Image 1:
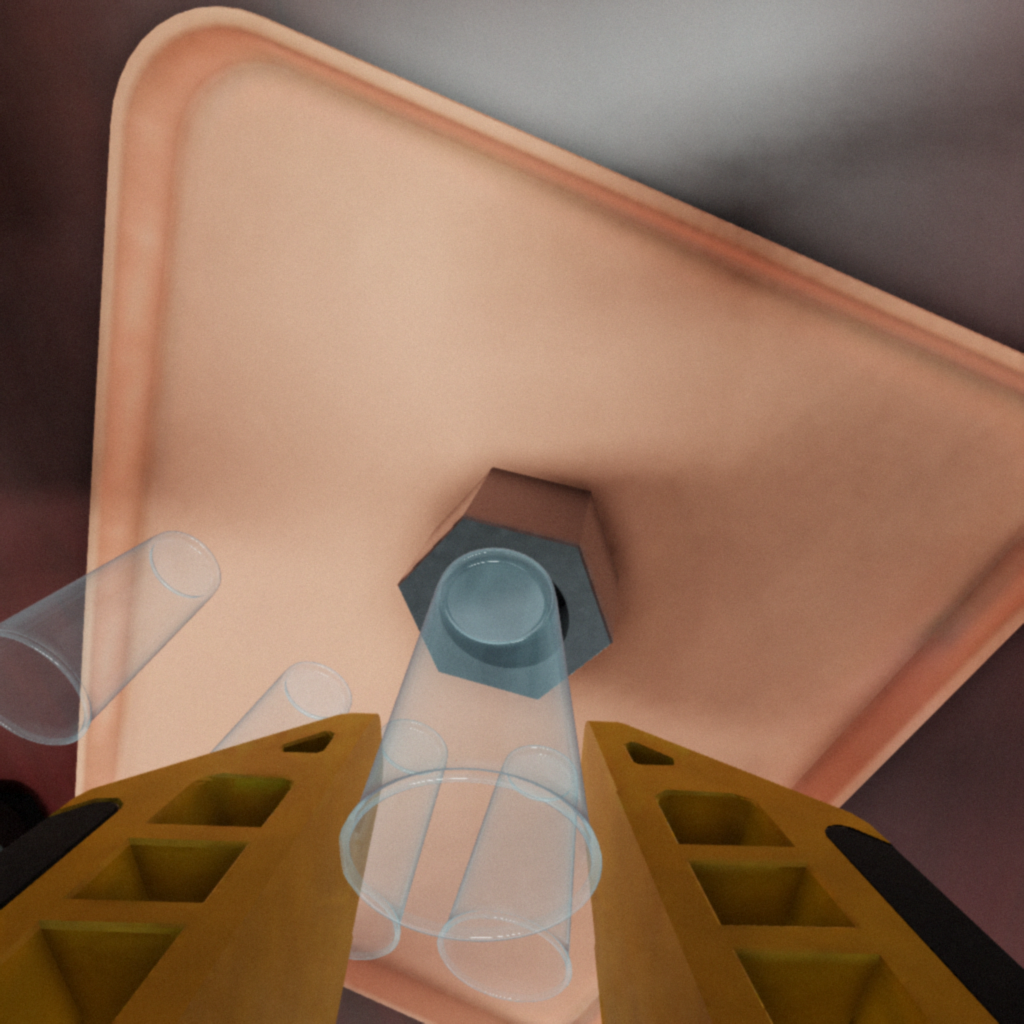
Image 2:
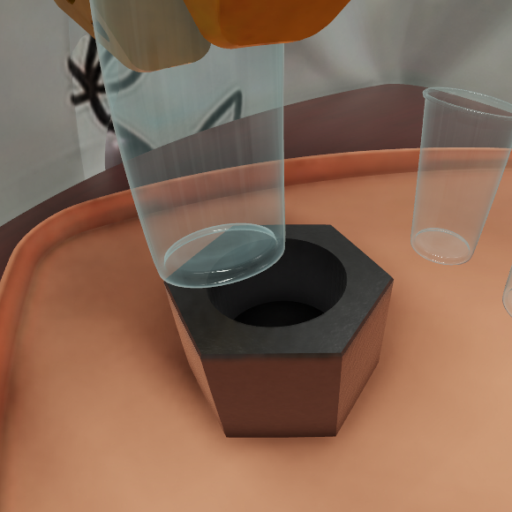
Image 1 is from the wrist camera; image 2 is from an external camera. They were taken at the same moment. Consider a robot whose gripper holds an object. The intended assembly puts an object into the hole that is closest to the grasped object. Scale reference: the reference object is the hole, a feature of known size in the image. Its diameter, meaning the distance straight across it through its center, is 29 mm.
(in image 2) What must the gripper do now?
Tilt the object's tail end 3° right and 9° toward the camera, pivoting on its leading end. Move the object 10.1 mm right and 4.8 mm away from the camera. Then slide it straight in.
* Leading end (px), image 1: (496, 598)
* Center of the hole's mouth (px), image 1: (502, 614)
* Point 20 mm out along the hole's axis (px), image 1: (480, 674)
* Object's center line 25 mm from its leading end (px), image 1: (487, 689)
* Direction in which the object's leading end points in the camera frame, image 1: [0.04, -0.47, 0.88]
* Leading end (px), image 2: (220, 253)
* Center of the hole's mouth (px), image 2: (276, 276)
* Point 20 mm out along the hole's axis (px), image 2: (272, 188)
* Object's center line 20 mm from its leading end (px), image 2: (202, 143)
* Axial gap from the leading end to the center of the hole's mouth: 10.5 mm
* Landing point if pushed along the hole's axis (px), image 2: (227, 297)
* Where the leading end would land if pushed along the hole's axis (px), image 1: (507, 571)
